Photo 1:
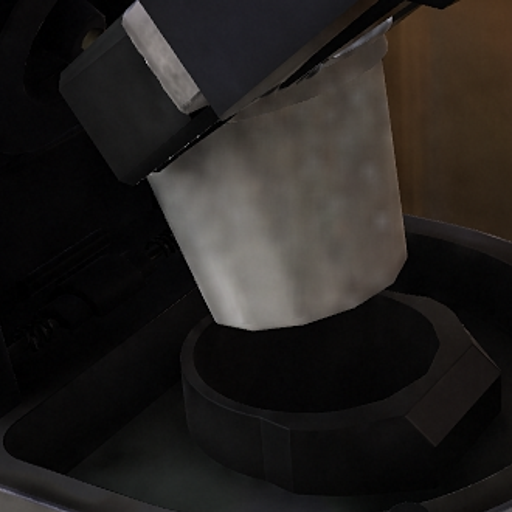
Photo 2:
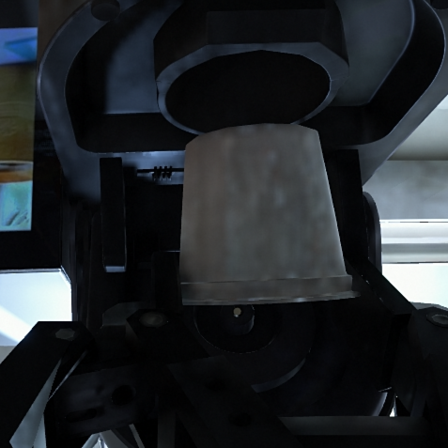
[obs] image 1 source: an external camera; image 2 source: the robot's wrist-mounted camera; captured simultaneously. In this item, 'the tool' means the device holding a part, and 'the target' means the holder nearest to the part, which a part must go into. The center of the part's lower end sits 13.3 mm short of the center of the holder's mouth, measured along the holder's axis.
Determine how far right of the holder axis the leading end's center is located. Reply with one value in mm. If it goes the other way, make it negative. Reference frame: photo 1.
-1
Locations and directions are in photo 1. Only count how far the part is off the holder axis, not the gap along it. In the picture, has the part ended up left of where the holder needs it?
Yes
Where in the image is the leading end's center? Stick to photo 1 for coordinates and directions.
(307, 285)
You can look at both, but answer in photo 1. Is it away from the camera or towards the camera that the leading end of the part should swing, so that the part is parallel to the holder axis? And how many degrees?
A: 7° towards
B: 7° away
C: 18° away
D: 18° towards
B
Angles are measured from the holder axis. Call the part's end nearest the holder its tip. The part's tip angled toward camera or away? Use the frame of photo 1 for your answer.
toward
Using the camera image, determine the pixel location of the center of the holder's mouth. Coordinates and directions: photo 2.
(245, 96)
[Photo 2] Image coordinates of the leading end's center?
(251, 139)
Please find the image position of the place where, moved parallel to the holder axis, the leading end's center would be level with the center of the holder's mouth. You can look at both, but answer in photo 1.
(311, 347)
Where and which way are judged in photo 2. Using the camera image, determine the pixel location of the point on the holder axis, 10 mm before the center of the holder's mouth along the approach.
(249, 128)
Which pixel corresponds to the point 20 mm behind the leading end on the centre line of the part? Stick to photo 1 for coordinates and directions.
(278, 184)
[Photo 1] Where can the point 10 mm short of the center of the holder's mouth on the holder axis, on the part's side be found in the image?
(313, 301)
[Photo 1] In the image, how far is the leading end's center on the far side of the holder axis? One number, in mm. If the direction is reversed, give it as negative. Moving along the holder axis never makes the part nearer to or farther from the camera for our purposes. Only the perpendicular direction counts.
0
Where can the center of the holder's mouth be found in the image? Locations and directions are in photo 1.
(316, 347)
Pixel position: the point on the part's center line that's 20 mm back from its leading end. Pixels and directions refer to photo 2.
(256, 210)
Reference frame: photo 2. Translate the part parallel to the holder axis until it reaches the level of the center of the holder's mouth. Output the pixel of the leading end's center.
(246, 98)
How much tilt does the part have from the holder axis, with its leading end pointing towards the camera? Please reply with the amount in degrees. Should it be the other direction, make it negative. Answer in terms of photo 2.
13
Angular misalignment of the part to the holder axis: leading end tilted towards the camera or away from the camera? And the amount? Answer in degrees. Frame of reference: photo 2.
13° towards
